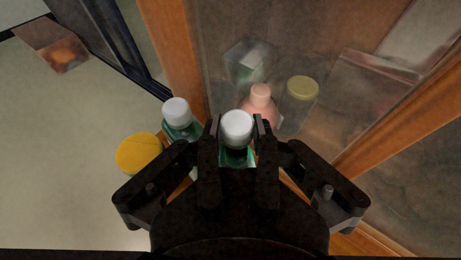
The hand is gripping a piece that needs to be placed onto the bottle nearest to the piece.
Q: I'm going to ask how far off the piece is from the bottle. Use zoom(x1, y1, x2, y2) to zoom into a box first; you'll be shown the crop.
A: zoom(200, 90, 300, 190)
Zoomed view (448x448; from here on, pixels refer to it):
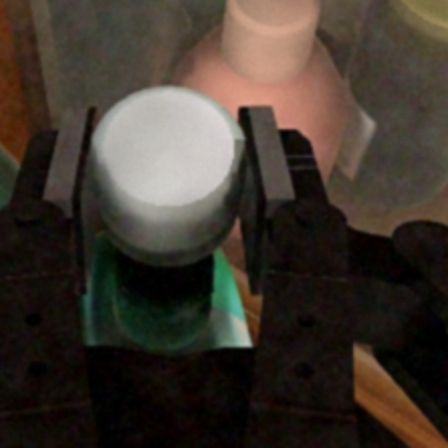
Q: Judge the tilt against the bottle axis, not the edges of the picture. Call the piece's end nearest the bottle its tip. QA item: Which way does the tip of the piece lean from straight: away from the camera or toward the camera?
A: The tip leans 6° away from the camera.
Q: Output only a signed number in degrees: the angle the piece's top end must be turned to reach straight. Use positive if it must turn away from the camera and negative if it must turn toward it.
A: 6
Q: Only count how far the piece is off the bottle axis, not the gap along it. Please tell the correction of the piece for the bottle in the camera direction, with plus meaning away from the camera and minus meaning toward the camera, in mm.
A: -12 mm
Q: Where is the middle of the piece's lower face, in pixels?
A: (167, 199)
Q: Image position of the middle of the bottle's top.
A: (163, 263)
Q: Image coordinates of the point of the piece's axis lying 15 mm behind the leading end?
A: (168, 168)
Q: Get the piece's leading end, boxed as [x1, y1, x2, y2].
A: [96, 137, 239, 267]
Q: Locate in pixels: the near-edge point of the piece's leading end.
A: (165, 267)
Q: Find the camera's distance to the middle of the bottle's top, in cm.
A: 18.0 cm
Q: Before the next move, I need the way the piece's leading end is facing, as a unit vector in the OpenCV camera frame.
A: [0.02, 0.45, 0.90]
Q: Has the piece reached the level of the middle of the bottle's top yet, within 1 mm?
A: no
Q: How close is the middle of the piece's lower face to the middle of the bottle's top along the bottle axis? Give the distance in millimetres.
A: 7 mm
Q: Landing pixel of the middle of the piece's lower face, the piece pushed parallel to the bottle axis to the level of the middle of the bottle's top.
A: (167, 215)
